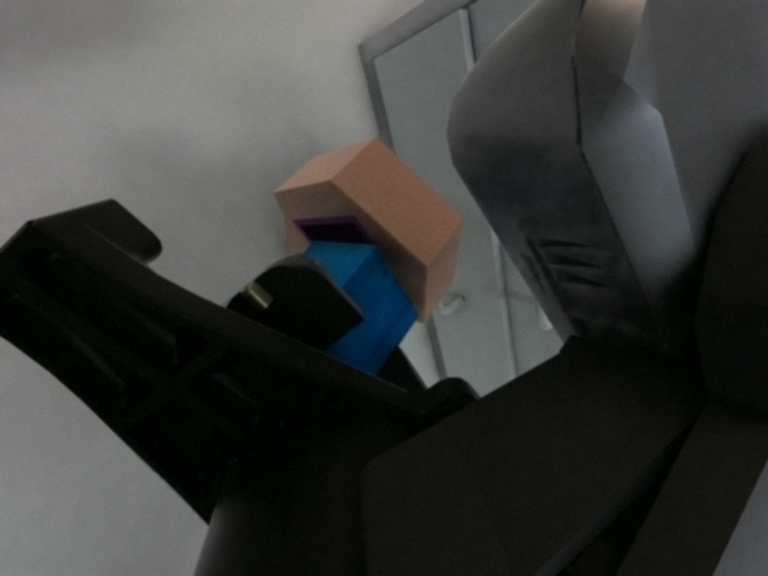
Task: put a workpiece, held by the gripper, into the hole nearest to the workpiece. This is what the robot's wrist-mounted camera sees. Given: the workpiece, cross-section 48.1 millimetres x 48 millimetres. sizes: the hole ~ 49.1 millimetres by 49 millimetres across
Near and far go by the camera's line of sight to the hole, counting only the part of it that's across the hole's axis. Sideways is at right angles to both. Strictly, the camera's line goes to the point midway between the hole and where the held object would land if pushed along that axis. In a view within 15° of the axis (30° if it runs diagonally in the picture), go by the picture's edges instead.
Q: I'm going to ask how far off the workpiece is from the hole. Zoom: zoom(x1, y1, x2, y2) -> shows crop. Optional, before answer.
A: zoom(230, 130, 480, 380)
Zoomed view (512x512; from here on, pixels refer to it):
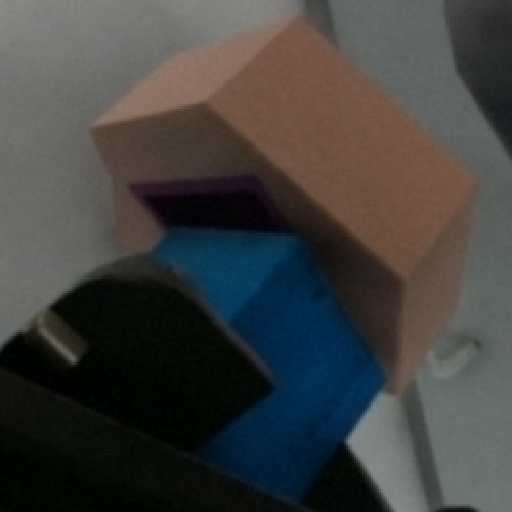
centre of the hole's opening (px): (247, 268)
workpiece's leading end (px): (279, 301)
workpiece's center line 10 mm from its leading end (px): (256, 330)
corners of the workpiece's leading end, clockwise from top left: (172, 225), (301, 233), (390, 379), (264, 348)
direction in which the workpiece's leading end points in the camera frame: [0.55, -0.72, 0.41]
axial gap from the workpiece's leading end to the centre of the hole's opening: 3.1 mm
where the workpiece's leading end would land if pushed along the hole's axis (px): (286, 292)
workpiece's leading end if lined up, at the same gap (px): (239, 276)

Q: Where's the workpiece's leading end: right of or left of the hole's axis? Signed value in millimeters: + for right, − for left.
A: 11.7

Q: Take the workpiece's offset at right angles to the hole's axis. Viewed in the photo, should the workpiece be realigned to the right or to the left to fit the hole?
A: Left

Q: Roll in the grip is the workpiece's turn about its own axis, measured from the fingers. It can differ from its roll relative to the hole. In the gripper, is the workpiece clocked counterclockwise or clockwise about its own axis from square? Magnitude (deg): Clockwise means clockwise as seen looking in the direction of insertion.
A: clockwise, 14°

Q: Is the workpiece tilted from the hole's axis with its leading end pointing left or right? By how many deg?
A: left, 1°
